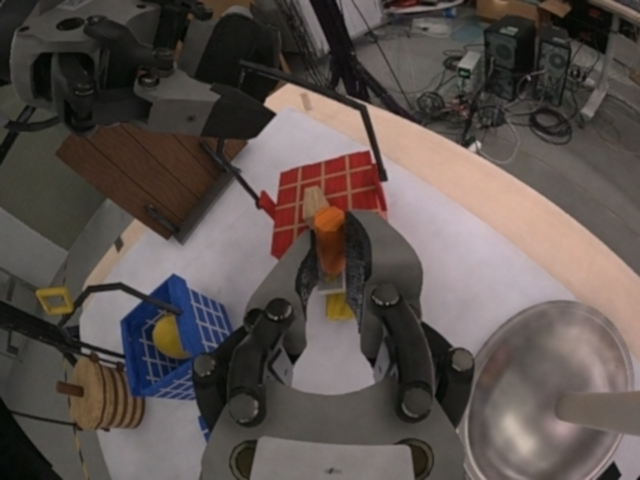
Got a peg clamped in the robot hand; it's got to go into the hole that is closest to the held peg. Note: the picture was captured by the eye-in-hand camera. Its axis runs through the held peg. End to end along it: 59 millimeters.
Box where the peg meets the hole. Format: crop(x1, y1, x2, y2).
crop(290, 220, 390, 320)
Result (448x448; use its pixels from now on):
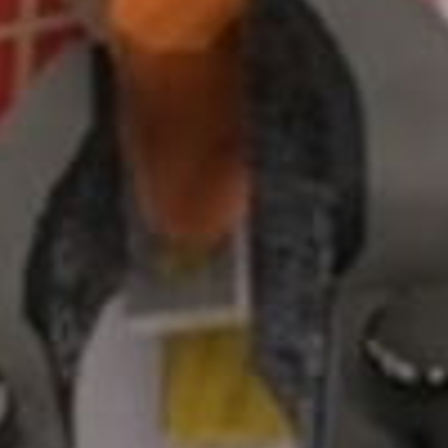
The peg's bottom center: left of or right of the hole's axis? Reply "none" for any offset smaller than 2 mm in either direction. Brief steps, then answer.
Bottom at (198, 244), hole at (179, 250)
Gap along the axis ≈ 1.2 mm
Pushed straight in, it lands at (200, 247)
Its miss has a component of 21.7 px right
Scale that way ≈ 7.14 px/mm
Offset = 21.7 / 7.14 = 3.0 mm
Final answer: right
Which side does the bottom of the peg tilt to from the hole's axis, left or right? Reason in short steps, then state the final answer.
Bottom at (198, 244)
50 mm back along its center line: (179, 42)
If it were straight, that would be at (44, 62)
The difference has a component of 131.2 px right
At about 9.59 px/mm, that's 131.2 / 9.59 = 13.7 mm
Its top leans asin(13.7 / 50) = 16° that way, so its bottom points left
Final answer: left
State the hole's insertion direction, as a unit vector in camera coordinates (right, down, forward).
[0.35, 0.47, 0.81]
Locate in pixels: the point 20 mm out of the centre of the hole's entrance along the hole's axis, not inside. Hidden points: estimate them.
(126, 191)
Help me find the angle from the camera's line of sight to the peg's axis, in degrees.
23
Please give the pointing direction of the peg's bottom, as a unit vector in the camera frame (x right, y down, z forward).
[0.08, 0.50, 0.86]
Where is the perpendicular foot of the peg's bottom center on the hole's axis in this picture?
(176, 247)
